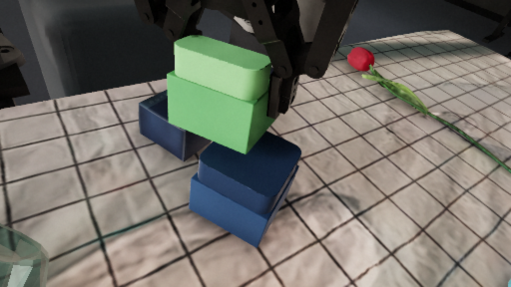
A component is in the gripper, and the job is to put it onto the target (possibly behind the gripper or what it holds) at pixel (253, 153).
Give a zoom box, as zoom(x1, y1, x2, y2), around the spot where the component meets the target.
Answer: zoom(80, 30, 320, 270)
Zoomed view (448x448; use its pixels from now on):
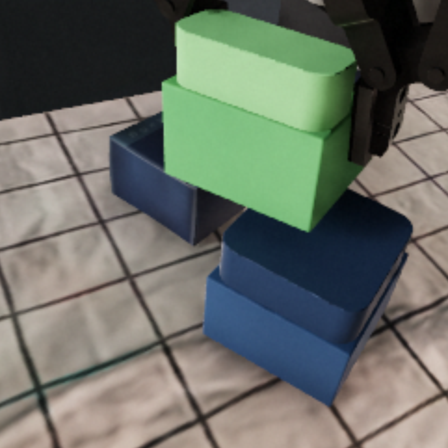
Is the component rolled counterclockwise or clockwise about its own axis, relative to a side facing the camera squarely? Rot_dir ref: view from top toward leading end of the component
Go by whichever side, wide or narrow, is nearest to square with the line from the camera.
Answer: Clockwise
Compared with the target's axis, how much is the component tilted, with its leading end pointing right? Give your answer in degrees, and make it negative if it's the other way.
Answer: 3
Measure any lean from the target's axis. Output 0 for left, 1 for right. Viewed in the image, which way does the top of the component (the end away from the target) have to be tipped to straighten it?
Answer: 1
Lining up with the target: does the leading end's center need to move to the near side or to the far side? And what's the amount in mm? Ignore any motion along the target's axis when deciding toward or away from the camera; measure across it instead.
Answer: 25.3 mm to the near side
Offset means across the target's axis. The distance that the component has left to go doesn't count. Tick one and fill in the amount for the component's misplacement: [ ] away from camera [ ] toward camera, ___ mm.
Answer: Away from camera, 25.3 mm
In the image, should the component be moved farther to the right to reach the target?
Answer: Yes
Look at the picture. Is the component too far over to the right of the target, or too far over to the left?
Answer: left
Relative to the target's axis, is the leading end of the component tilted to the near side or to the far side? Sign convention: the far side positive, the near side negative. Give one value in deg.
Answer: -6
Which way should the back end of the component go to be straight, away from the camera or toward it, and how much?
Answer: Toward the camera, 6 degrees.
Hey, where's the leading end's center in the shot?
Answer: (275, 165)
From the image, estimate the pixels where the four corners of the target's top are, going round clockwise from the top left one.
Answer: (212, 241), (294, 161), (420, 221), (361, 321)
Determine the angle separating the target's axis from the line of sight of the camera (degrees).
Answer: 46
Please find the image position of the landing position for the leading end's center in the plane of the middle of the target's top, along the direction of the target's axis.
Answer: (273, 177)
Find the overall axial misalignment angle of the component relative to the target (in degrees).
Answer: 6
